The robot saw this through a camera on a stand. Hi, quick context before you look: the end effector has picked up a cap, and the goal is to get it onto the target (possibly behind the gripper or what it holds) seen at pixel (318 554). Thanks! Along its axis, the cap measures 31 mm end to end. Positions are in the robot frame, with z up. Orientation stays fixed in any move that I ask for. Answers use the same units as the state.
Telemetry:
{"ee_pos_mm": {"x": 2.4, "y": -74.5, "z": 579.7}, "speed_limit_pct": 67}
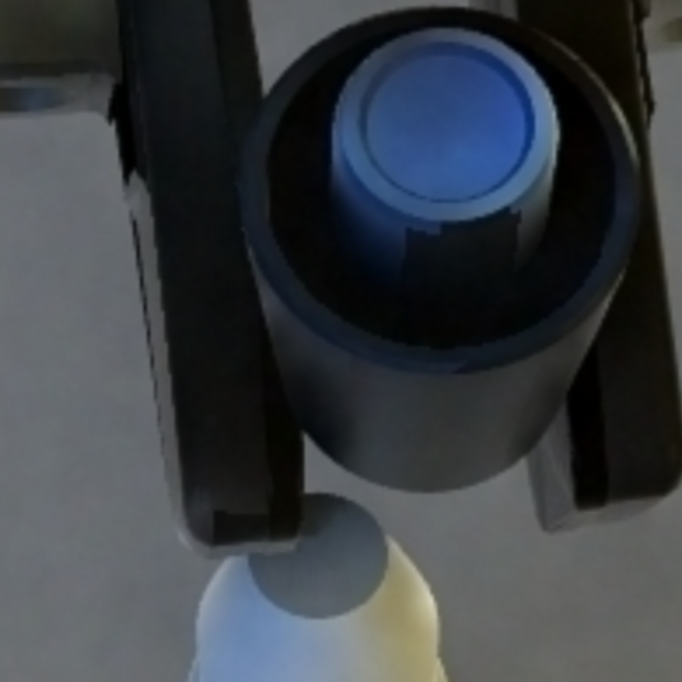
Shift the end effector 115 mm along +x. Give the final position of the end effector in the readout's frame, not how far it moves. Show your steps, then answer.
Now at {"x": 2.4, "y": -74.5, "z": 579.7}
Move by {"x": 115.0, "y": 0.0, "z": 0.0}
x: 2.4 + 115.0 = 117.4
y: -74.5 + 0.0 = -74.5
z: 579.7 + 0.0 = 579.7
Answer: {"x": 117.4, "y": -74.5, "z": 579.7}
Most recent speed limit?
67%
